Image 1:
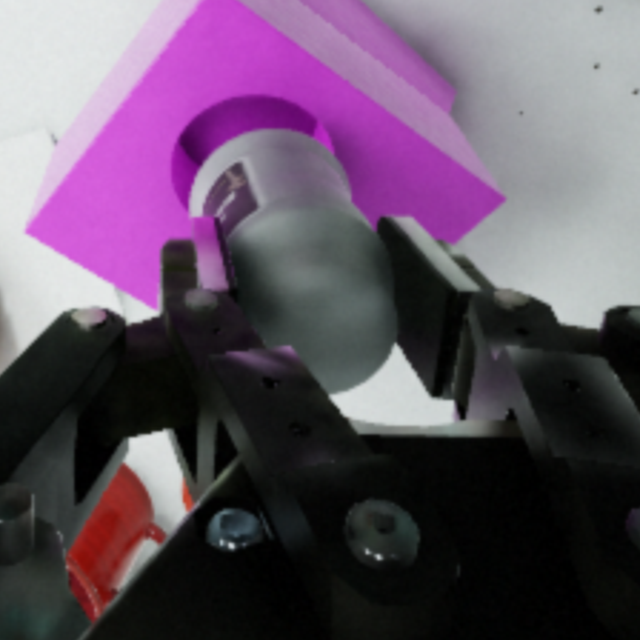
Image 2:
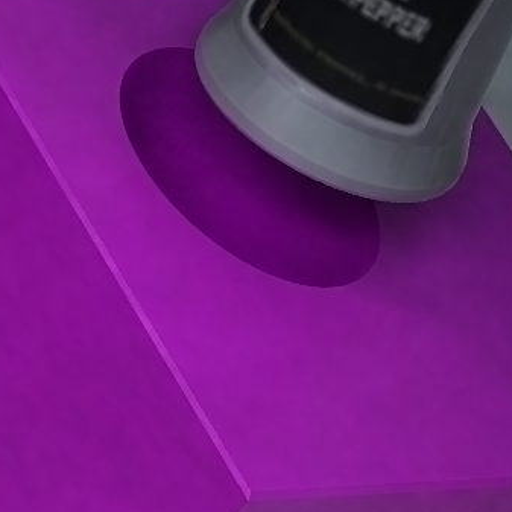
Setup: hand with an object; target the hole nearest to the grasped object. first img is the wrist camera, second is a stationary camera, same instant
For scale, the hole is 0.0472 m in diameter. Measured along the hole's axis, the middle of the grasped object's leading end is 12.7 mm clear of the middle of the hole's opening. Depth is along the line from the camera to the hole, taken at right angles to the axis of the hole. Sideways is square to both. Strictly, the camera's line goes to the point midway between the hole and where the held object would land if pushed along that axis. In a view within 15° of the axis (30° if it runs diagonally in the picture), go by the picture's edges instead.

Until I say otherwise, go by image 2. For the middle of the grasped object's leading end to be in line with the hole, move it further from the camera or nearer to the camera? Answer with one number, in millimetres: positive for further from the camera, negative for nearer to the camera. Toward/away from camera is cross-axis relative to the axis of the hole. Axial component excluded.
-4.4
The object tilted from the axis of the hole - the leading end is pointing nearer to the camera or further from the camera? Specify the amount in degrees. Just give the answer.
Nearer, 3°
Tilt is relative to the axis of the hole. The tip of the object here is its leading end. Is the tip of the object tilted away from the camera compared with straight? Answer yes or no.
no
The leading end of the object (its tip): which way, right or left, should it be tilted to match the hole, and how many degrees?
Left, 11°
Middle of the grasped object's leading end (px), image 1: (268, 203)
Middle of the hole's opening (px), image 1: (251, 169)
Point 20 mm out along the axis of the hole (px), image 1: (256, 206)
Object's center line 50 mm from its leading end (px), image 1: (304, 288)
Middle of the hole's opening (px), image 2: (251, 165)
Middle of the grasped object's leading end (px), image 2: (325, 112)
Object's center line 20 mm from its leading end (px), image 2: (384, 6)
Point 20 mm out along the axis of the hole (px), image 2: (327, 77)
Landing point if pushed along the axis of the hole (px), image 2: (277, 168)
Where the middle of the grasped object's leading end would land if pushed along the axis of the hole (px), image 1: (265, 180)
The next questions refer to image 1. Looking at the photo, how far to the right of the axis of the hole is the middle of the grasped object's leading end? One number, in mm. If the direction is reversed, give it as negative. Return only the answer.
3.4
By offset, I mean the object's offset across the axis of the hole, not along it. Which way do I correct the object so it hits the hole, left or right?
left
